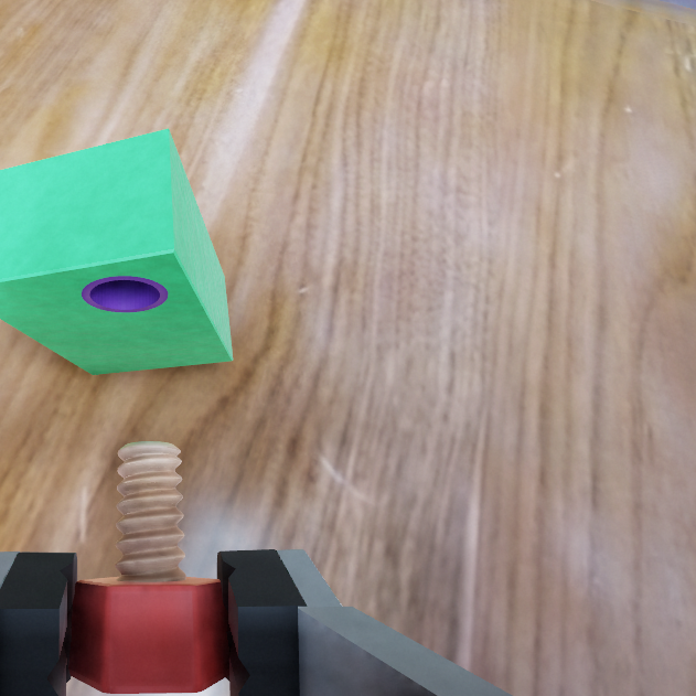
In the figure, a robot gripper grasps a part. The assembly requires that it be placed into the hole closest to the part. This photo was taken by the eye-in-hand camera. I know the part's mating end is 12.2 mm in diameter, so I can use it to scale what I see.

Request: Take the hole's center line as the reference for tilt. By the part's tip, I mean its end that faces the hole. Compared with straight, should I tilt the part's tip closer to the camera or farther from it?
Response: Closer to the camera.
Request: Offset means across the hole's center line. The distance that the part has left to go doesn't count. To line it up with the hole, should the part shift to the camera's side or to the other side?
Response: the camera's side
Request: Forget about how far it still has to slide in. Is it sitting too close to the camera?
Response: No
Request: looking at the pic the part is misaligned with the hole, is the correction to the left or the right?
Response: to the left
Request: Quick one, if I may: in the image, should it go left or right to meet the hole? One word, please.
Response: left
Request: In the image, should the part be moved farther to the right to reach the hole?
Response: No
